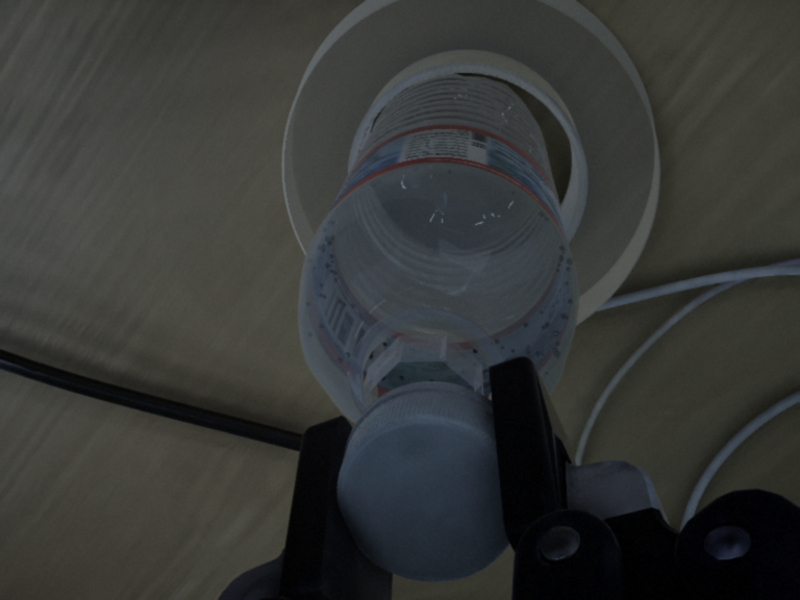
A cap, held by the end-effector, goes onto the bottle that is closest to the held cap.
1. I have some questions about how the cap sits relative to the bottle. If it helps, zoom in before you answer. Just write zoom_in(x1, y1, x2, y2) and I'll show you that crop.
zoom_in(200, 170, 630, 600)
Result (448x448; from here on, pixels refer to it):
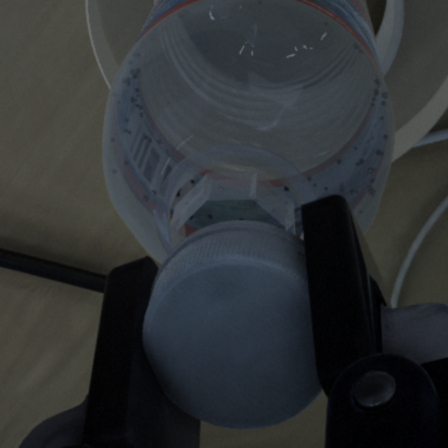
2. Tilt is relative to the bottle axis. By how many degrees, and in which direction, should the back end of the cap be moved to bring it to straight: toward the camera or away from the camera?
6°, away from the camera
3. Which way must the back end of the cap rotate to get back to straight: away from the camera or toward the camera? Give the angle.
Away from the camera, 6°
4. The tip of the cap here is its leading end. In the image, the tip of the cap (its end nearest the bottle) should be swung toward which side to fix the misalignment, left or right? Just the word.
left
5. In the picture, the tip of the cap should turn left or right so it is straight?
left
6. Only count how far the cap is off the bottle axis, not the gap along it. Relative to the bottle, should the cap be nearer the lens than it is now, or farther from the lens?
Farther
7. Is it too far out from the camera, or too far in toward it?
Too far in toward the camera, 4 mm.
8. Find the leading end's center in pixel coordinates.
[245, 308]
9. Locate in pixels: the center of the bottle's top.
[232, 248]
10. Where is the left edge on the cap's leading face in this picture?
[152, 294]
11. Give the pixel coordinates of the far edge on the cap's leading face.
[234, 391]
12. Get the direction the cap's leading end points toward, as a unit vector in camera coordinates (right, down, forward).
[0.13, -0.28, 0.95]
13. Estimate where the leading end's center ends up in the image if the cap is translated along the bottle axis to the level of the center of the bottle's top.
[253, 228]
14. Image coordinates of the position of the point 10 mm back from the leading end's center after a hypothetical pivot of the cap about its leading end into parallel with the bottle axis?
[241, 346]
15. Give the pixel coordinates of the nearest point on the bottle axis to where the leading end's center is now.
[221, 330]
